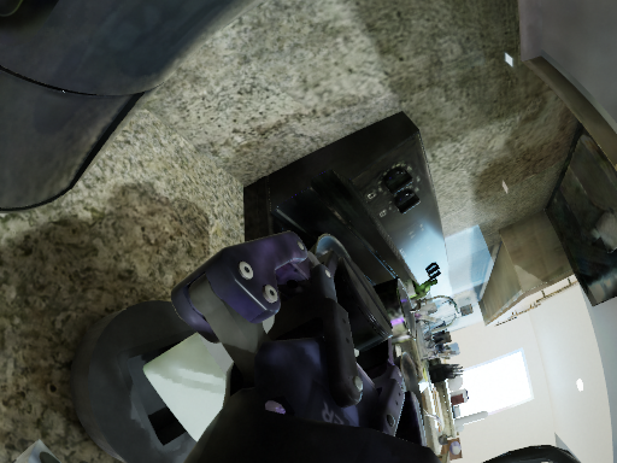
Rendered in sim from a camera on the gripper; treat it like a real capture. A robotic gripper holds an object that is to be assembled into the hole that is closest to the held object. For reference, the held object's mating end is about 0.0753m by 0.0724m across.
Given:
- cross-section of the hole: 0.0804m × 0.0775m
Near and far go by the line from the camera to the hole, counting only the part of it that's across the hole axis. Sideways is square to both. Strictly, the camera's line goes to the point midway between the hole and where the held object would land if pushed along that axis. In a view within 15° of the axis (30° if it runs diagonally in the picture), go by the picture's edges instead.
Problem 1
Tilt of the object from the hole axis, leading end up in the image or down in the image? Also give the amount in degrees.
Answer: down, 15°

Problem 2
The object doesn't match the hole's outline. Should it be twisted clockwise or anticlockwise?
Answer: clockwise

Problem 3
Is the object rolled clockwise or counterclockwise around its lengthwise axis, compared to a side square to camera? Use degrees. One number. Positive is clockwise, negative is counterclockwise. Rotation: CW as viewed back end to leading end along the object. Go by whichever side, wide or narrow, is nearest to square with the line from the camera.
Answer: -12

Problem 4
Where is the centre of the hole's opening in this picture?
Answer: x=175, y=389

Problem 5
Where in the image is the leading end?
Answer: x=192, y=386

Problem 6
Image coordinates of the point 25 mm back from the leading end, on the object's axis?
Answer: x=210, y=378

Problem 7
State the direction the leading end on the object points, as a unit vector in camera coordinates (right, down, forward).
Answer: [-0.80, 0.56, 0.22]

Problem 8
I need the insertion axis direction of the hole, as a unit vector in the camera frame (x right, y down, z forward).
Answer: [-0.86, 0.35, 0.36]

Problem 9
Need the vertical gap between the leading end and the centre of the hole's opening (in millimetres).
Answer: 21.4 mm

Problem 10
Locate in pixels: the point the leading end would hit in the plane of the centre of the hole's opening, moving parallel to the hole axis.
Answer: x=178, y=387

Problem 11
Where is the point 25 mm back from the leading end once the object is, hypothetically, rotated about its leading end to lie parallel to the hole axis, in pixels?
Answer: x=211, y=386
